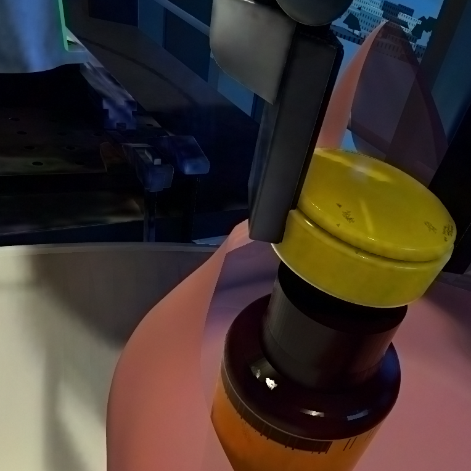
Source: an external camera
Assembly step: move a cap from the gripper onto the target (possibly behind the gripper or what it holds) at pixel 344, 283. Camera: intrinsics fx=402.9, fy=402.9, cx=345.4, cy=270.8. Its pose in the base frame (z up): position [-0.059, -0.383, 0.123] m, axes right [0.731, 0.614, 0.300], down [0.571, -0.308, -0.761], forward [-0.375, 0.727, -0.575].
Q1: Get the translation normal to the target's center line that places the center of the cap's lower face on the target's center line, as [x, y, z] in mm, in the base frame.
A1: [3.8, -3.4, 0.0]

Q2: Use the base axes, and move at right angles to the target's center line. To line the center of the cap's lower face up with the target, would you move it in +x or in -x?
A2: +x

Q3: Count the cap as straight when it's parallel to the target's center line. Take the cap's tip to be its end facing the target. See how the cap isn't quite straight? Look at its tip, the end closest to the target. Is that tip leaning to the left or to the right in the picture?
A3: Left

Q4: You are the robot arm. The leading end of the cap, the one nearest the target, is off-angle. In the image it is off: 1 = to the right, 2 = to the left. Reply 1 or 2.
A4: 2

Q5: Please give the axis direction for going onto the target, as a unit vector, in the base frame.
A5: [0.00, 0.00, -1.00]

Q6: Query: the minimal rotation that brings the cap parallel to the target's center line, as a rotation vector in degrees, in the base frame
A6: [2, -3, 0]

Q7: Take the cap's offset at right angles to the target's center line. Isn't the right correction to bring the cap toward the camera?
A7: Yes

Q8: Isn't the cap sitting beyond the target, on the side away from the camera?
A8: Yes

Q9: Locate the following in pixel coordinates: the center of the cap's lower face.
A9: (351, 245)

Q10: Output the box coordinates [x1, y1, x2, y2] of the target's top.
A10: [278, 242, 408, 334]

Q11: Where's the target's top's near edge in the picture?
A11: (328, 328)

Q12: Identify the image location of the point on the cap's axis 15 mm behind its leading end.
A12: (376, 190)

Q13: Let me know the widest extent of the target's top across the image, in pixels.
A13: 137 px

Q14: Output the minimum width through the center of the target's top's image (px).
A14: 82 px

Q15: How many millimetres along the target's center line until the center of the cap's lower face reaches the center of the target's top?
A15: 7.6 mm

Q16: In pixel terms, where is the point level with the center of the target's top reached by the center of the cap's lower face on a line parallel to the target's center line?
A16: (341, 269)
